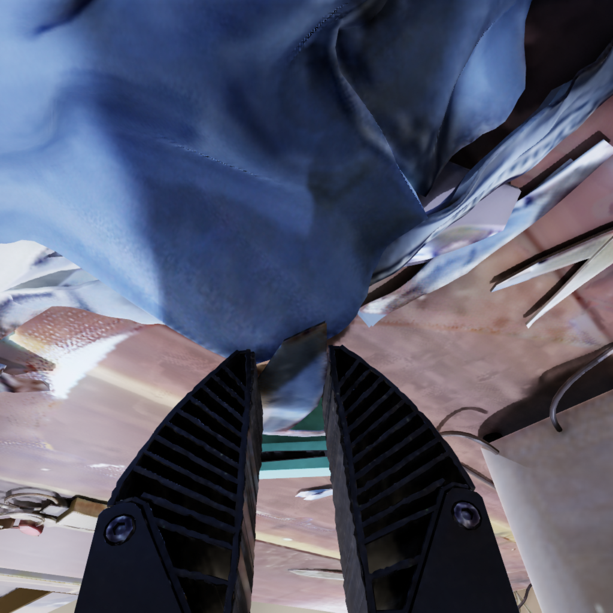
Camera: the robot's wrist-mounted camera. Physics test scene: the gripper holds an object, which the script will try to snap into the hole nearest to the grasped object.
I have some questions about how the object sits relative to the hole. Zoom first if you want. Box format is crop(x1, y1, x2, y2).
crop(200, 310, 450, 560)
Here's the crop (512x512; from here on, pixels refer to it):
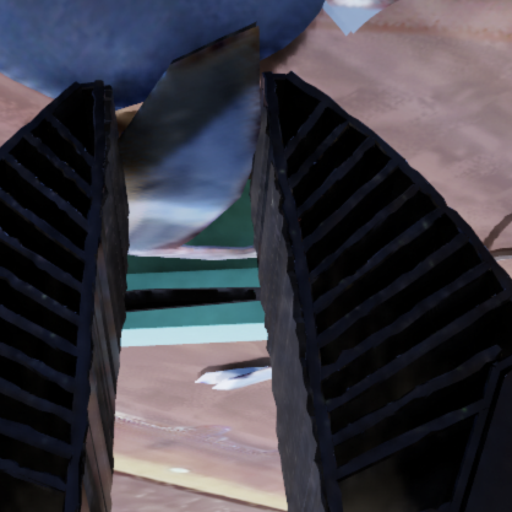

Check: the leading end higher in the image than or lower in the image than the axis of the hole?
Higher

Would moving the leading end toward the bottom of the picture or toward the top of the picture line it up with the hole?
Down

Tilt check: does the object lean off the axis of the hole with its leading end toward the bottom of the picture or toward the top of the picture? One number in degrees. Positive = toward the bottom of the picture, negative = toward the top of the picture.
-1

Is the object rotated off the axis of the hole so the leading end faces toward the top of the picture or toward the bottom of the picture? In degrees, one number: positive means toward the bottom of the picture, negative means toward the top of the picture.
-1

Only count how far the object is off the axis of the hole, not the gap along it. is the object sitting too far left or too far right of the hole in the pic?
too far right

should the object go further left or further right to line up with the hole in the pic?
further left

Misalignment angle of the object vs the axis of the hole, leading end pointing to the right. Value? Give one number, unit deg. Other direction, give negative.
-1
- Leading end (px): (225, 256)
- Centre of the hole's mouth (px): (165, 297)
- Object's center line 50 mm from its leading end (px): (226, 209)
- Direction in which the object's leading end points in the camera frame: [0.01, 0.44, 0.90]

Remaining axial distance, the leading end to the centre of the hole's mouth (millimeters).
Unclear from nearly end-on: probably 0 to 8 mm. A side view would settle it.
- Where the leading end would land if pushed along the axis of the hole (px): (225, 258)
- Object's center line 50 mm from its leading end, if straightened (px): (220, 202)
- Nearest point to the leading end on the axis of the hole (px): (165, 296)
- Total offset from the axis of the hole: 17 mm
